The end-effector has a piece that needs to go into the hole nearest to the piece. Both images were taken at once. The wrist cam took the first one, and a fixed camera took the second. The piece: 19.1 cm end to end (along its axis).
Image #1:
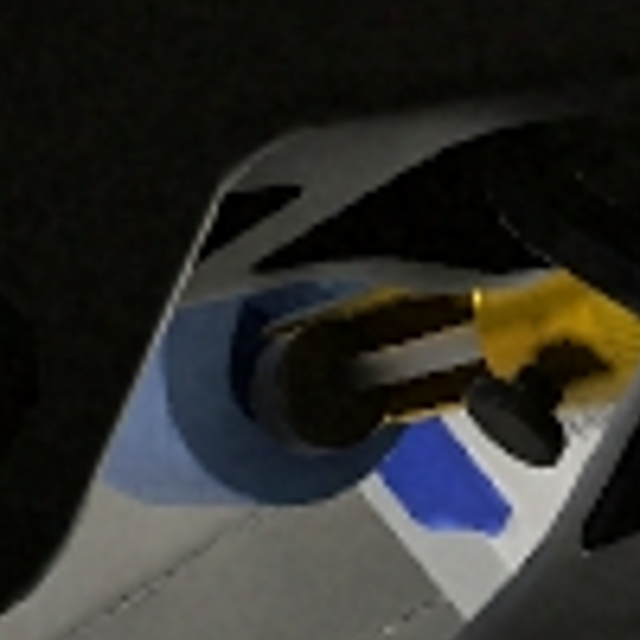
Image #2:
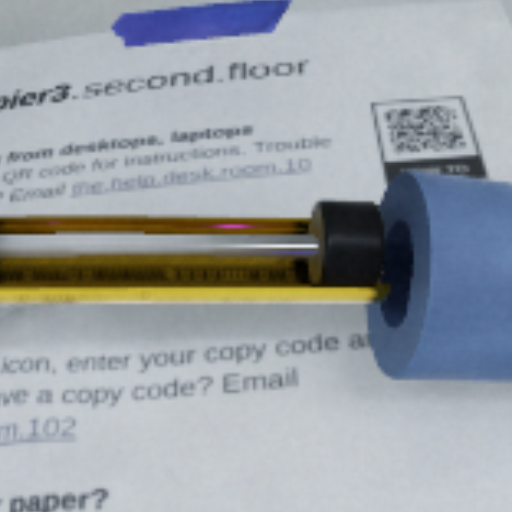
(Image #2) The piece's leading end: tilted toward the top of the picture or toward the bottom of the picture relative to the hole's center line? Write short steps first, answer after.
Leading end at [379, 252]
50 mm back along its center line: [84, 249]
If it were straight, that would be at [84, 232]
The difference has a component of 17.0 px toward the bottom of the picture
At about 6.22 px/mm, that's 17.0 / 6.22 = 2.7 mm
Its tail end leans asin(2.7 / 50) = 3° that way, so its leading end points toward the top of the picture
So: Up
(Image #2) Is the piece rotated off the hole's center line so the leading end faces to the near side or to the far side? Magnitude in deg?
1° to the near side
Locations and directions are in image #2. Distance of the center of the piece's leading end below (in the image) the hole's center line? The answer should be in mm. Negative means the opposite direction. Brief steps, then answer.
Leading end at [379, 252], hole at [394, 274]
Gap along the axis ≈ 2.7 mm
Pushed straight in, it lands at [394, 253]
Its miss has a component of 20.6 px toward the top of the picture
Scale that way ≈ 5.82 px/mm
Offset = 20.6 / 5.82 = 3.5 mm
So: -3.5
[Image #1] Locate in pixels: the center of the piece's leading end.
[310, 383]
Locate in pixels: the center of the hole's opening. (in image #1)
[297, 355]
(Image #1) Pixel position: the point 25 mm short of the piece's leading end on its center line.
[387, 361]
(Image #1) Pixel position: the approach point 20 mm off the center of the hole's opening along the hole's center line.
[354, 345]
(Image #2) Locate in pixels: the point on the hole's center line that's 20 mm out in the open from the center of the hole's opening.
[280, 266]
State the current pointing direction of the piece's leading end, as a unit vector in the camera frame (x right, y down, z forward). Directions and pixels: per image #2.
[0.96, 0.00, 0.29]
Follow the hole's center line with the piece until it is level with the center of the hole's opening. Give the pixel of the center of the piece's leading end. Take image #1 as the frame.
[303, 384]
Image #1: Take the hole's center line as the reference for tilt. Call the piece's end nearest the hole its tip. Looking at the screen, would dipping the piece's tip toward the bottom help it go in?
No
